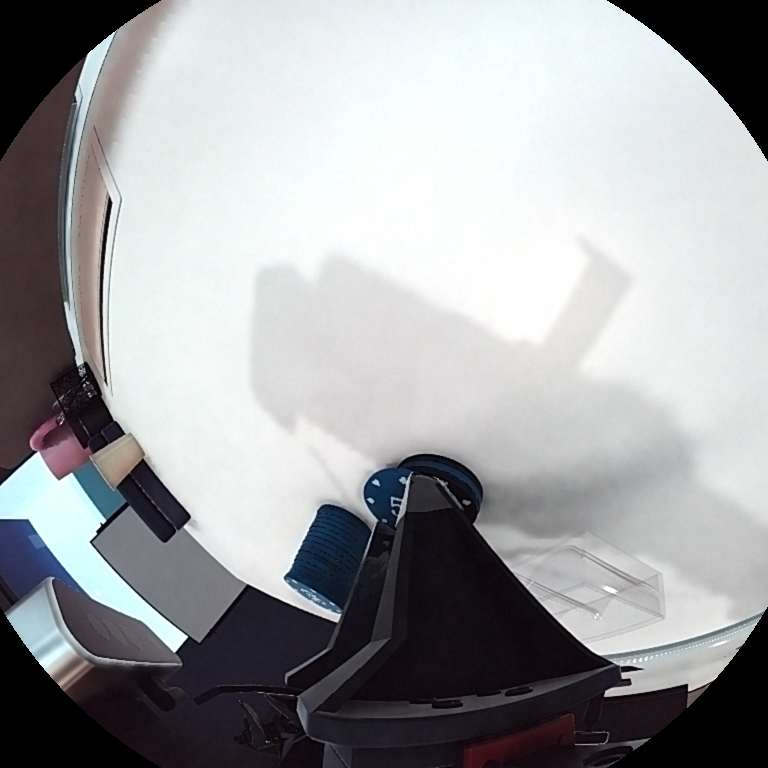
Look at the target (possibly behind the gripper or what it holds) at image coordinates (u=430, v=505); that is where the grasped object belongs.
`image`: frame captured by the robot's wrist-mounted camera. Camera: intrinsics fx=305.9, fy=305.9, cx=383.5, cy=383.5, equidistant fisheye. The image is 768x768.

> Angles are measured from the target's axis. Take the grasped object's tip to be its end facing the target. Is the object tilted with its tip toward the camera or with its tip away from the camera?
It's tilted 3° with its tip away from the camera.
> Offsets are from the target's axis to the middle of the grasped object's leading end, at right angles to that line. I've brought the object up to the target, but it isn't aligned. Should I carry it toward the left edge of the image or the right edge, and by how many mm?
The right edge, 7.3 mm
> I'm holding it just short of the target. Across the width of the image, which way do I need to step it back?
To the right.
